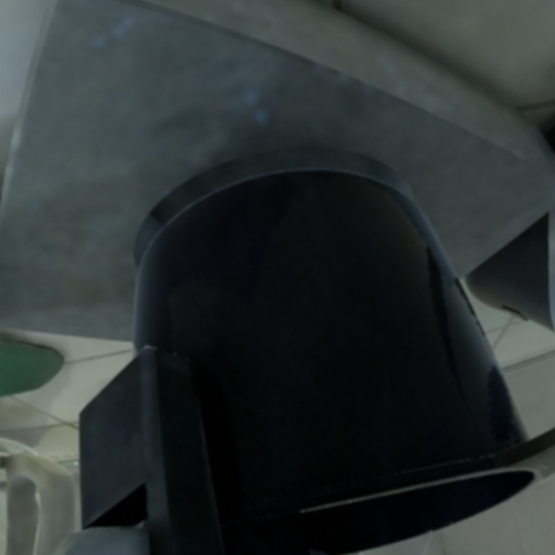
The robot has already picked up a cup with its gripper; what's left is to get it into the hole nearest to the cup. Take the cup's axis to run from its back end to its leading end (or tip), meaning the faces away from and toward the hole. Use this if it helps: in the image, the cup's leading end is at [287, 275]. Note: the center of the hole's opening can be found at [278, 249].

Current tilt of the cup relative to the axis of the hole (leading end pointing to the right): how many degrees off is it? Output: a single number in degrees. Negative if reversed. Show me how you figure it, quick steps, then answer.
Leading end at [287, 275]
50 mm back along its center line: [330, 484]
If it were straight, that would be at [333, 488]
The difference has a component of 2.3 px to the left
At about 5.2 px/mm, that's 2.3 / 5.2 = 0.4 mm
Its back end leans asin(0.4 / 50) = 0° that way
Answer: 0
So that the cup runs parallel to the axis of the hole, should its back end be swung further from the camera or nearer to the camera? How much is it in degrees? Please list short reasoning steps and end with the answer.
If it were straight, the cup would be seen about 61° from end-on
It's seen about 53° from end-on
Its back end leans 61 - 53 = 8° nearer to the camera, so its leading end points further from the camera
Answer: Further, 8°
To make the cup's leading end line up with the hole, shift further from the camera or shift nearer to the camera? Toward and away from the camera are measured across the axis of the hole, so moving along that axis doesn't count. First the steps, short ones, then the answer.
Leading end at [287, 275], hole at [278, 249]
Gap along the axis ≈ 15.8 mm
Pushed straight in, it lands at [275, 222]
Its miss has a component of 26.7 px nearer to the camera
Scale that way ≈ 2.11 px/mm
Offset = 26.7 / 2.11 = 12.7 mm
Answer: Further
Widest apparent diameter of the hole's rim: 285 px
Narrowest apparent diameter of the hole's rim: 159 px
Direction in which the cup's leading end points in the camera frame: [-0.13, -0.74, 0.66]
